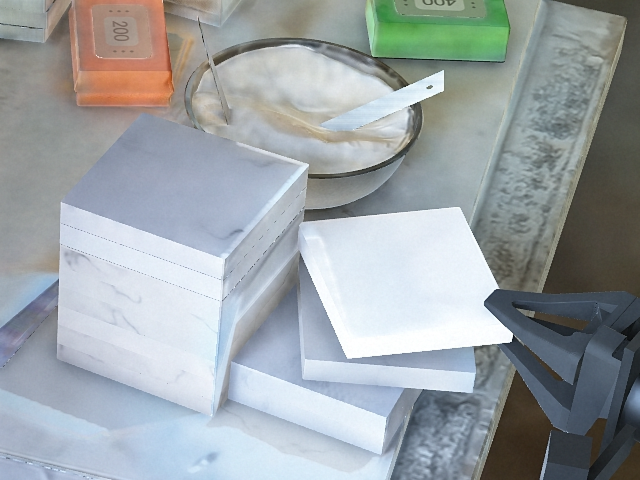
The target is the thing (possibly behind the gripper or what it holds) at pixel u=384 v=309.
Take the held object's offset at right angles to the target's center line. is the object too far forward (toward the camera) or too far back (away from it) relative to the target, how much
too far back, 2 mm

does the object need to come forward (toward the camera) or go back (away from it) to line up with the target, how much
forward, 2 mm

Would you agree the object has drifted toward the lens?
No

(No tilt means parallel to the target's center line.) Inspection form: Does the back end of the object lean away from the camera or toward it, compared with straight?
The back end leans 4° toward the camera.

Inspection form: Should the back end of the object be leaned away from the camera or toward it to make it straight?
The back end should be leaned 4° away from the camera.

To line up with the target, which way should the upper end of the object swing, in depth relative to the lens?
Away from the lens

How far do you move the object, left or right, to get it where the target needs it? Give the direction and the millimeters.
8 mm left

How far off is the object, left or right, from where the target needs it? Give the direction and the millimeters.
8 mm right

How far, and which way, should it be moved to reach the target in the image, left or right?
8 mm left

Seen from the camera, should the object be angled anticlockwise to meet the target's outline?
No

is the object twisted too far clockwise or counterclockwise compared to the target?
counterclockwise

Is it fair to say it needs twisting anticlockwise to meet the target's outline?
No
